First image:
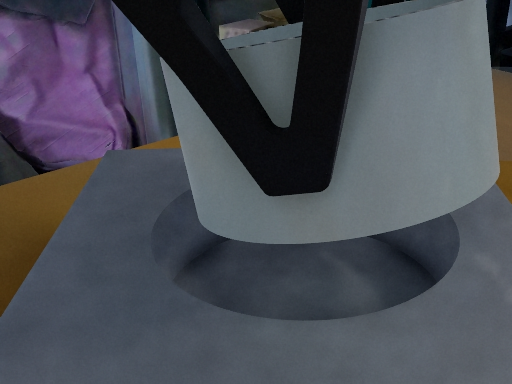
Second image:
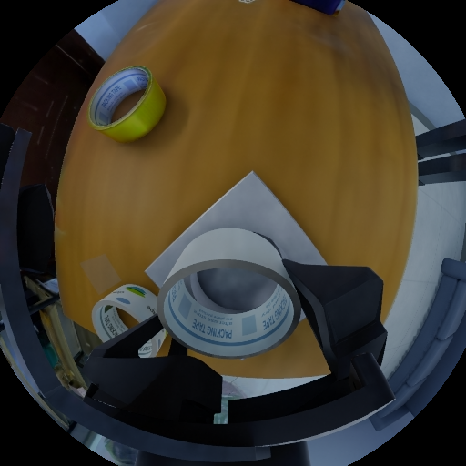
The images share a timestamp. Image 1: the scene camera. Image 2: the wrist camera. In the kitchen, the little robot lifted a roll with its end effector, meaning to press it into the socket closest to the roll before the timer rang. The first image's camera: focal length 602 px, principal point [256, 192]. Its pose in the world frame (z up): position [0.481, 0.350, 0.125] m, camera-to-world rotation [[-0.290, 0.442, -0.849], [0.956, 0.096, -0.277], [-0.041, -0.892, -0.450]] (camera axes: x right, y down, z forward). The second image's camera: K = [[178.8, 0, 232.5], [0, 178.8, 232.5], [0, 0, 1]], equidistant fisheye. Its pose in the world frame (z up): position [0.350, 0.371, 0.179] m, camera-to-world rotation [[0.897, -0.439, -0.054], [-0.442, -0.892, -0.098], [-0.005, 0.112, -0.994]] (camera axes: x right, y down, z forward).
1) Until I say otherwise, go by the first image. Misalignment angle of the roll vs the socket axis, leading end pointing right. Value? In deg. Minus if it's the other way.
10
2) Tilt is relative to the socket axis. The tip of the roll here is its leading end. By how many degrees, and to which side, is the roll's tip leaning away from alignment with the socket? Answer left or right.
10 degrees, right
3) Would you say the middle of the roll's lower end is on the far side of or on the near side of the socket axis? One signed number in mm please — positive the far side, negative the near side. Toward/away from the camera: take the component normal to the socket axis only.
3.2
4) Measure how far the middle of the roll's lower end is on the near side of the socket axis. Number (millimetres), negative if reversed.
-3.2
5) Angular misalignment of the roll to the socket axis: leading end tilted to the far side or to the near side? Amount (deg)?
Near side, 9 degrees
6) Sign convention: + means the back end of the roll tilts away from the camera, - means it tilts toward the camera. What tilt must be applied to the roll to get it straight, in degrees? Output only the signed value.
-9
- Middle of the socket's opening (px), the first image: [302, 224]
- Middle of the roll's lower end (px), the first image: [341, 182]
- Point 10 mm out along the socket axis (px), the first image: [301, 193]
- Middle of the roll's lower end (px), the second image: [230, 280]
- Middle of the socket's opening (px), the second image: [241, 282]
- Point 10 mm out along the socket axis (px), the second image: [242, 287]
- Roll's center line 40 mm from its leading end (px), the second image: [228, 317]
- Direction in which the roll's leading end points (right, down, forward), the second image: [0.02, -0.34, 0.94]
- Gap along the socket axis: 12.1 mm
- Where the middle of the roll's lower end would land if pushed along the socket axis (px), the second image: [230, 274]
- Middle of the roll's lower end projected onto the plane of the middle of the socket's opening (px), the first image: [340, 219]
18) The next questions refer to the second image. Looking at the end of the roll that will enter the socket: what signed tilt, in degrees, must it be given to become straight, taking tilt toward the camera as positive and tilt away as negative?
-13°
